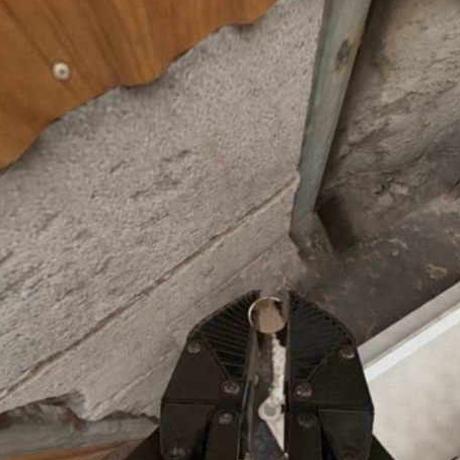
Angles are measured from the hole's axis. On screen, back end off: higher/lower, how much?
Higher, 3°

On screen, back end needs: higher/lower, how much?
Lower, 3°

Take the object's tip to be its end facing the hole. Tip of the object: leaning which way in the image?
Right

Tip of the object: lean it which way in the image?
Left

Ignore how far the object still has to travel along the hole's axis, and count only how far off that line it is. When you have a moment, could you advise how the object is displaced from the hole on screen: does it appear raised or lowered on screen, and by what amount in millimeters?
Raised, 9 mm

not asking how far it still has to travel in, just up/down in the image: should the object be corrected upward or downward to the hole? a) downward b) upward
a

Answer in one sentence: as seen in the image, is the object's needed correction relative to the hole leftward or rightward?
Its needed correction is leftward.

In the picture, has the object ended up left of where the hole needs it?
No
